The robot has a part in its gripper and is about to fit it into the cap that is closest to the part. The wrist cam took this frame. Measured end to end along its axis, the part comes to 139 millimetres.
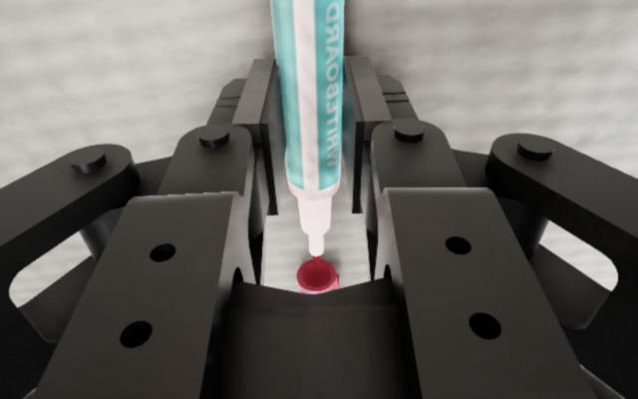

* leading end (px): (316, 259)
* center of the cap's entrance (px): (316, 274)
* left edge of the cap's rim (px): (301, 275)
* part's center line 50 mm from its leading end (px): (312, 150)
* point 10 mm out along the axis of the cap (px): (315, 257)
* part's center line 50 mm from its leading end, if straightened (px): (311, 150)
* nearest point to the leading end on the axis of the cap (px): (316, 262)
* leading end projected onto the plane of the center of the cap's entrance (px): (317, 270)

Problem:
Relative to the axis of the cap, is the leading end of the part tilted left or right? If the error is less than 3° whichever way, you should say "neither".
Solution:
neither

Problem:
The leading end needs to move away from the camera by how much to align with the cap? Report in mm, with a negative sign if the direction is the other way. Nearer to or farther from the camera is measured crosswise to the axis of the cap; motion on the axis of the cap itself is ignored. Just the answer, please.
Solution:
-2

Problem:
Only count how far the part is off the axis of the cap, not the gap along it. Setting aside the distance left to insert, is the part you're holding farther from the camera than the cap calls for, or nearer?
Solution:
Farther
